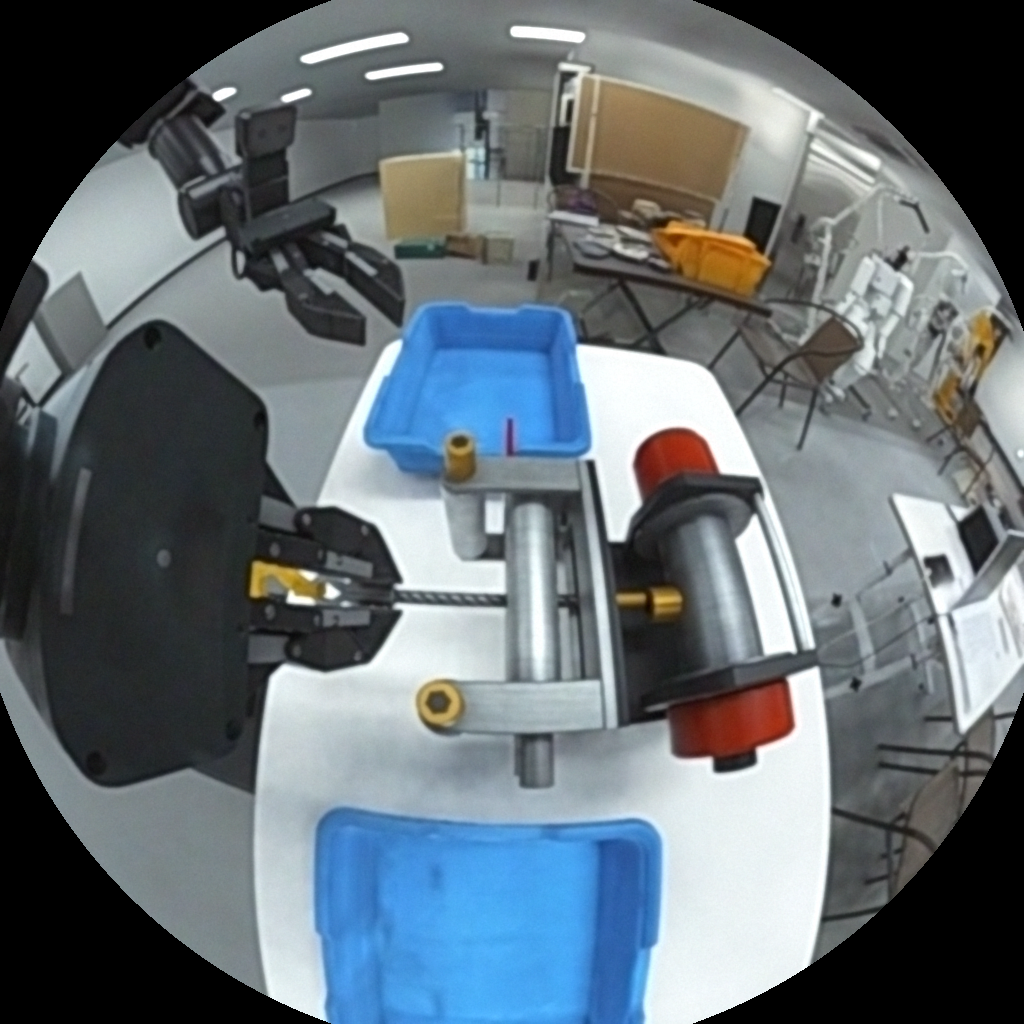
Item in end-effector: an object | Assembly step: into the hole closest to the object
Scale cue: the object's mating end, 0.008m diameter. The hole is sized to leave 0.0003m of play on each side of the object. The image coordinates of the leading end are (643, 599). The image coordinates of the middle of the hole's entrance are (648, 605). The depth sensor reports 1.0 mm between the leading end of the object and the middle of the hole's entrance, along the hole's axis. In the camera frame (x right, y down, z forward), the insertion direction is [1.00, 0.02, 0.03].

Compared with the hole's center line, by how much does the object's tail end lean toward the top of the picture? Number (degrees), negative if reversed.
0
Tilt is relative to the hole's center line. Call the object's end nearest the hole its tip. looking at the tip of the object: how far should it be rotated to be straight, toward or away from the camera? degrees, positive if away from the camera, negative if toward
-3°
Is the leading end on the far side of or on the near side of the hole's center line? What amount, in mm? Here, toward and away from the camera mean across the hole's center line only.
Far side, 4 mm
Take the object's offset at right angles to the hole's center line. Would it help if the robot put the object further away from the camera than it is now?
No
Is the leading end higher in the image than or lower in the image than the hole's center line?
Higher
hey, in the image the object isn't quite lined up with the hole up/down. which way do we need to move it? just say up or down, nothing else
down
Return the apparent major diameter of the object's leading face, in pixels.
14 px
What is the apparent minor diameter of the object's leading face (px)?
6 px
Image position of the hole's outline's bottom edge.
(648, 613)
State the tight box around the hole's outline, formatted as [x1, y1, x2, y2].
[645, 597, 651, 613]
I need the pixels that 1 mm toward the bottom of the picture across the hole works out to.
1.7
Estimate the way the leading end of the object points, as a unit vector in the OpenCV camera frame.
[1.00, 0.04, 0.09]
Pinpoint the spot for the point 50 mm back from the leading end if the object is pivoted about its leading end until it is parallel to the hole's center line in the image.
(559, 601)
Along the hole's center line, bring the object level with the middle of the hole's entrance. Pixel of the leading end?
(645, 599)
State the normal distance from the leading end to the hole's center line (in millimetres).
6 mm
